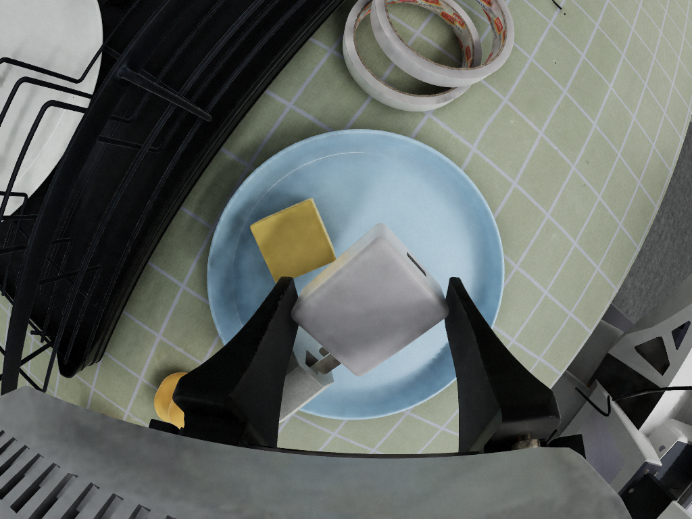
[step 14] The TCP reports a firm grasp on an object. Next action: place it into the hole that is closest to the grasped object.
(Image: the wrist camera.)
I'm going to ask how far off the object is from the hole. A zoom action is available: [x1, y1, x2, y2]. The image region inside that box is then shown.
[270, 270, 410, 410]
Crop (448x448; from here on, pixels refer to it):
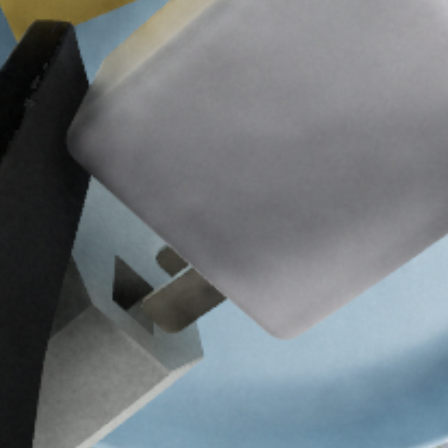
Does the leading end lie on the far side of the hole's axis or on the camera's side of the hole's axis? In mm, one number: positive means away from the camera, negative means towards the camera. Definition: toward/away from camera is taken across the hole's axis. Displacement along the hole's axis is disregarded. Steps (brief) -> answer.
Leading end at (161, 294), hole at (133, 293)
Gap along the axis ≈ 2.6 mm
Pushed straight in, it lands at (149, 305)
Its miss has a component of 4.1 px away from the camera
Scale that way ≈ 2.24 px/mm
Offset = 4.1 / 2.24 = 1.8 mm
Answer: 1.8
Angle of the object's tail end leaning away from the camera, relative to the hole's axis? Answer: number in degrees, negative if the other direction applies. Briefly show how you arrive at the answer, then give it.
If it were straight, the object would be seen about 71° from end-on
It's seen about 58° from end-on
Its tail end leans 71 - 58 = 13° towards the camera, so its leading end points away from the camera
Answer: -13
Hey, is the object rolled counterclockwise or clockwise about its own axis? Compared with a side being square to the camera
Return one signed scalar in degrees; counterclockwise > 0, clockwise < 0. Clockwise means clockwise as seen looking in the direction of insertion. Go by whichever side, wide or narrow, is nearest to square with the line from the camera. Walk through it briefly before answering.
Across its leading end, its midline runs from (144, 280) to (177, 309)
Square to the camera, that would run from (147, 275) to (175, 313)
So it's rolled about 23° counterclockwise
Answer: 23
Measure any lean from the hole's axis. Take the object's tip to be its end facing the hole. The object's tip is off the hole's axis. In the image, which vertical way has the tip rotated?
Up
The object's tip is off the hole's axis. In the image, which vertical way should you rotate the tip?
Down
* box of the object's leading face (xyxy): [136, 254, 184, 337]
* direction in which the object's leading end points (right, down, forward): [-0.72, 0.62, 0.31]
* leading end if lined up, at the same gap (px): (146, 283)
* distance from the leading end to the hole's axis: 3.4 mm
